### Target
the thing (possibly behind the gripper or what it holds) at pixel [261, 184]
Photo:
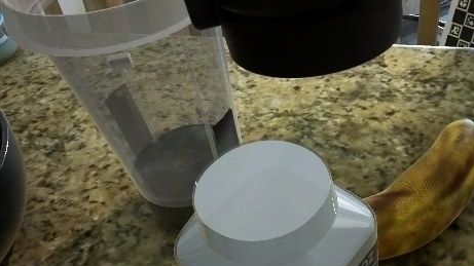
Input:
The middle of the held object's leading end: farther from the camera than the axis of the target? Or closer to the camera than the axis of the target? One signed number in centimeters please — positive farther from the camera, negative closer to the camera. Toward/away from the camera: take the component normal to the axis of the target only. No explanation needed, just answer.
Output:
1.58
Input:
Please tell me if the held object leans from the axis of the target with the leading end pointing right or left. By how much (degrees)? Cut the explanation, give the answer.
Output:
2° right
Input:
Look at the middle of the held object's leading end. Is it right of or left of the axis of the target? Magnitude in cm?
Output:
2.28 cm right
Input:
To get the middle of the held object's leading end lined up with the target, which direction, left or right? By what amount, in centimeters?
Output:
2.28 cm left
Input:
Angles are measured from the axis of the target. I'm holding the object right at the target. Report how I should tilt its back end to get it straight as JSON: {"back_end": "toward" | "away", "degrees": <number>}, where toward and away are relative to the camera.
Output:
{"back_end": "toward", "degrees": 6}
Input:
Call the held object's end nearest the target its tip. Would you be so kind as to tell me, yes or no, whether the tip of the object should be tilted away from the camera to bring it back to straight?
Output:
Yes
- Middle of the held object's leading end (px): (315, 35)
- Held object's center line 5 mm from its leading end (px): (312, 17)
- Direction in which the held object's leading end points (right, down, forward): [0.14, 0.74, 0.65]
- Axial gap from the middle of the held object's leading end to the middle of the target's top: 3.69 cm
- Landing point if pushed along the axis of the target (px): (326, 137)
